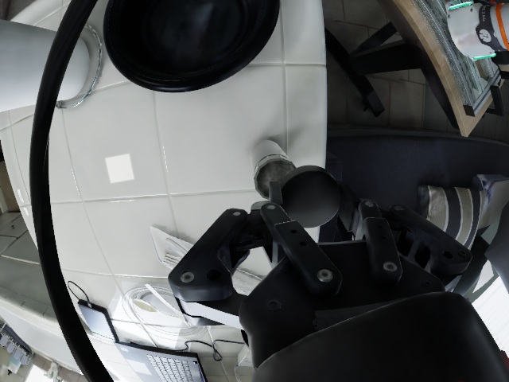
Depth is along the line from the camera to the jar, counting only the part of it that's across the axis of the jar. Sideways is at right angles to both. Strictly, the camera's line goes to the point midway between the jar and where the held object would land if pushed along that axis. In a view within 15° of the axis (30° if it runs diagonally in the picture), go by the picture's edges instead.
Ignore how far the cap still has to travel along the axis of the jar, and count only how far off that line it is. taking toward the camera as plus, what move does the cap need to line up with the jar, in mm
+9.9 mm
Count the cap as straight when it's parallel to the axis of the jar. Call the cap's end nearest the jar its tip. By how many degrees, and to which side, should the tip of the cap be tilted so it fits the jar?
7° to the left
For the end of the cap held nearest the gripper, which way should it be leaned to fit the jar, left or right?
right
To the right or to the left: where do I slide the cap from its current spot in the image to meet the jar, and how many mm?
To the left, 15.9 mm
